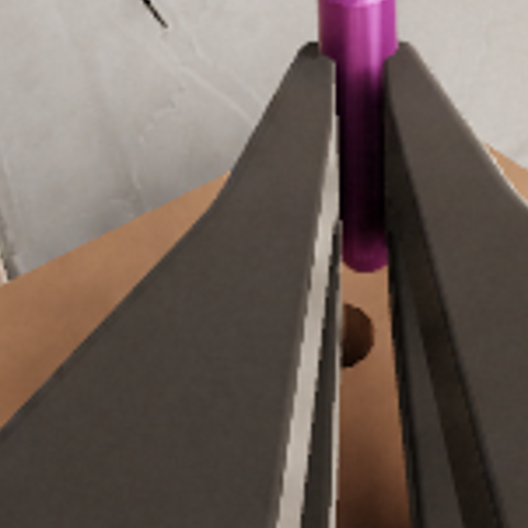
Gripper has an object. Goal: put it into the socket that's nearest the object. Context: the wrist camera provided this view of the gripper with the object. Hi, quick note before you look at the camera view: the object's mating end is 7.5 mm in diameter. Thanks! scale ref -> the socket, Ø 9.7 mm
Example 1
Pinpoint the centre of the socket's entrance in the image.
[330, 335]
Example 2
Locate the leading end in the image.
[365, 254]
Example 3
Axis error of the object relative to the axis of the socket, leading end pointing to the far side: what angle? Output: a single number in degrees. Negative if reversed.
2
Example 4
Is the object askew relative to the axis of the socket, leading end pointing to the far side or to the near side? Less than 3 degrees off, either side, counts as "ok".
ok
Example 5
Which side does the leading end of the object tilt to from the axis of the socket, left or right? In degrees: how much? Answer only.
1 degree left
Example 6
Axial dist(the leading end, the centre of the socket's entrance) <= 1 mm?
no
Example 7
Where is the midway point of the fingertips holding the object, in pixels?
[358, 87]
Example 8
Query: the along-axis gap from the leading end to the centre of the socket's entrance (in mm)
12.6
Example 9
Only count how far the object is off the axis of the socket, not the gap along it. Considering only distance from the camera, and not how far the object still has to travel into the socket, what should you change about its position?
Move it farther from the camera
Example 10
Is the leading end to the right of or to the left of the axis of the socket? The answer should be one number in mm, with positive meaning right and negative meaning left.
4.3
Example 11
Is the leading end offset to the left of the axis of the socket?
no
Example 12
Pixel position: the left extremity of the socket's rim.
[285, 338]
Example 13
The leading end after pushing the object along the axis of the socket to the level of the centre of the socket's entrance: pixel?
[372, 352]
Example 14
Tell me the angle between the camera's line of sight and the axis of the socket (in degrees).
46
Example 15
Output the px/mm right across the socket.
9.2
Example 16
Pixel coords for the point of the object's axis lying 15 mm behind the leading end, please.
[361, 132]
